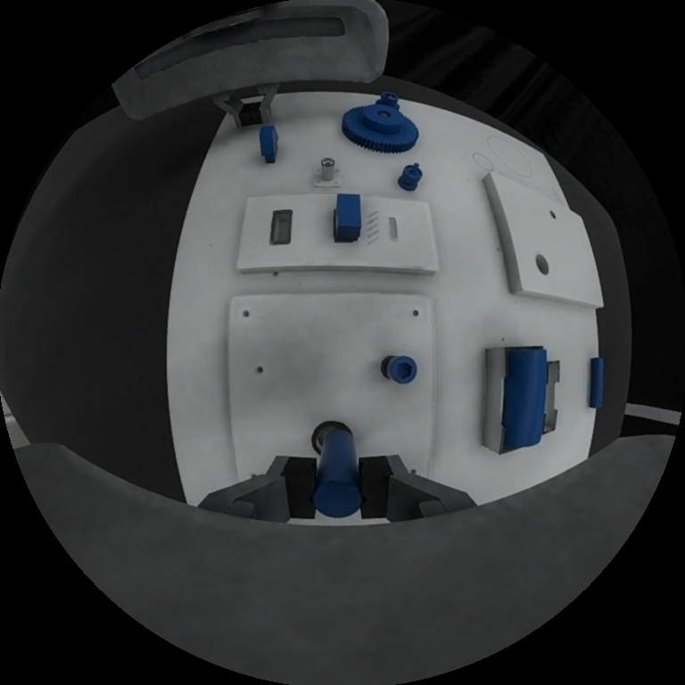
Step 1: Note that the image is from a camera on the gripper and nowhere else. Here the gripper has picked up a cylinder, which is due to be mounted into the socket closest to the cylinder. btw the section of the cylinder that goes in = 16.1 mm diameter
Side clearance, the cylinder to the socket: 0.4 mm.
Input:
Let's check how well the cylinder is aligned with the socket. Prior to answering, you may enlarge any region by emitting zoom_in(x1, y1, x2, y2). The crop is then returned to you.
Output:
zoom_in(290, 400, 390, 500)
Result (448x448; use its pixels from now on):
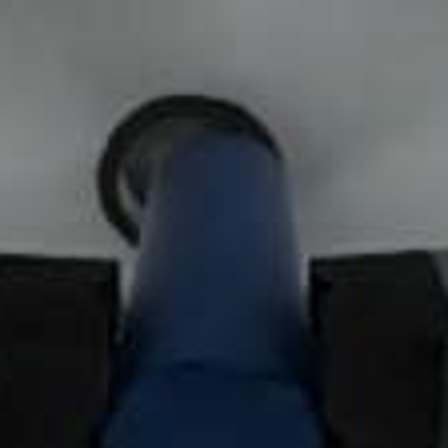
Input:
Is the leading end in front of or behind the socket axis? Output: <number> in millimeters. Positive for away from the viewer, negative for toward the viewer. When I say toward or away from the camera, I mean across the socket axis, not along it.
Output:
0.6
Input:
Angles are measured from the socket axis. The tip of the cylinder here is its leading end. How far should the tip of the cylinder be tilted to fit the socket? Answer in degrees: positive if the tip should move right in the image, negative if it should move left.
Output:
-4°
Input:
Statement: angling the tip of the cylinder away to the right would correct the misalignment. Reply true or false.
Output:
false
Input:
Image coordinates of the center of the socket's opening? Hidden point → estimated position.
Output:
x=192, y=183
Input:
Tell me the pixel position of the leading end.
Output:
x=221, y=195
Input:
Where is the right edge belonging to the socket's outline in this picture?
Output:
x=266, y=173
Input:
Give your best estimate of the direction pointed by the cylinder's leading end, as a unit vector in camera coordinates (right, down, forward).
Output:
[0.00, 0.04, 1.00]
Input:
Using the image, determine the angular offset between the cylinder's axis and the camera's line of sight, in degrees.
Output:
22°
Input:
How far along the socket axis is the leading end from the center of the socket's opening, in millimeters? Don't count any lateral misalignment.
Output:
3.5 mm
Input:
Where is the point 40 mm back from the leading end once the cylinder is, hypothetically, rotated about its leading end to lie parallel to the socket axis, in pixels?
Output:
x=251, y=364
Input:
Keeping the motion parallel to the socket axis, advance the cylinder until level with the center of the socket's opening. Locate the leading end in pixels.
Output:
x=219, y=185
